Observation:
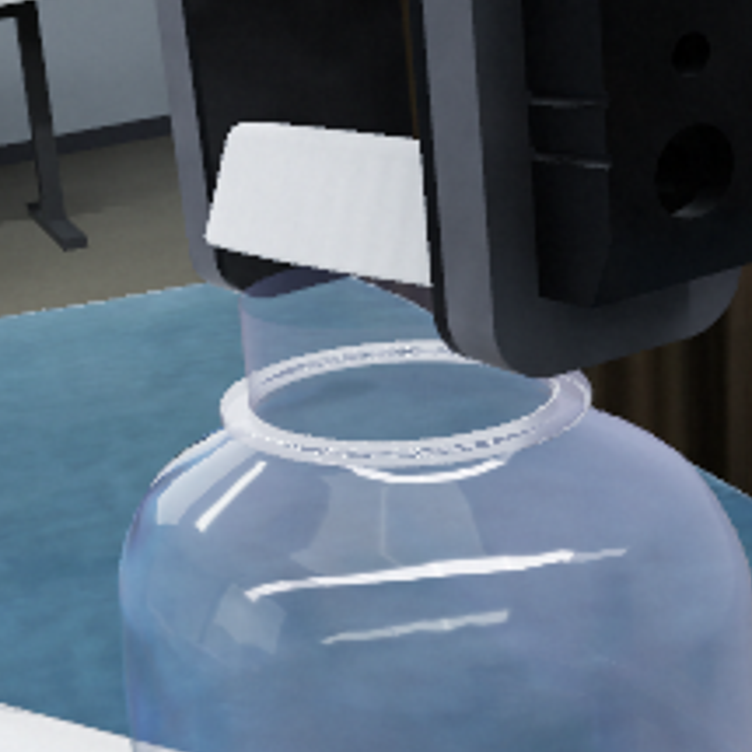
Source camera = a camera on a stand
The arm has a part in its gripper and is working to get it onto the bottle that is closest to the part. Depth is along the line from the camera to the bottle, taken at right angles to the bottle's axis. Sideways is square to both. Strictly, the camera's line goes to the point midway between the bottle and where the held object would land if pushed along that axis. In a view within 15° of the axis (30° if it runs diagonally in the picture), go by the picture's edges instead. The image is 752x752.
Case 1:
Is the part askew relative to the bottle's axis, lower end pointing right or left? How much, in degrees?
15° left
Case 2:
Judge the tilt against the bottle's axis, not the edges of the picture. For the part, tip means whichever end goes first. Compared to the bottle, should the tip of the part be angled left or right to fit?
Right.
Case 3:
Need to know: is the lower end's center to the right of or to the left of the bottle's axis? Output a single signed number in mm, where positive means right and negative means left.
0.2
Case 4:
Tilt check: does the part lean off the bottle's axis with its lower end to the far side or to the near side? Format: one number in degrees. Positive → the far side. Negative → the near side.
-11
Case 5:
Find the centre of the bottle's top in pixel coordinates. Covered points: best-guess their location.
(396, 391)
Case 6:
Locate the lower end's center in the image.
(389, 268)
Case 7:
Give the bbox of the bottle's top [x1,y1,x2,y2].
[220, 339, 592, 453]
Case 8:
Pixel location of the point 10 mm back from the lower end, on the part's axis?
(412, 155)
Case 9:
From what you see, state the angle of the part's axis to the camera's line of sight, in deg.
87
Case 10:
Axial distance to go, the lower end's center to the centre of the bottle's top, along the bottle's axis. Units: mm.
11.5 mm
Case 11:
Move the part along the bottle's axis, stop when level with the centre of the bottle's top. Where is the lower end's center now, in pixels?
(398, 391)
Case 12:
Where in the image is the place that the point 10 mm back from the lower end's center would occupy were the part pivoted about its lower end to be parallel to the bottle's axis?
(380, 157)
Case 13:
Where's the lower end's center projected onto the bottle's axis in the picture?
(386, 268)
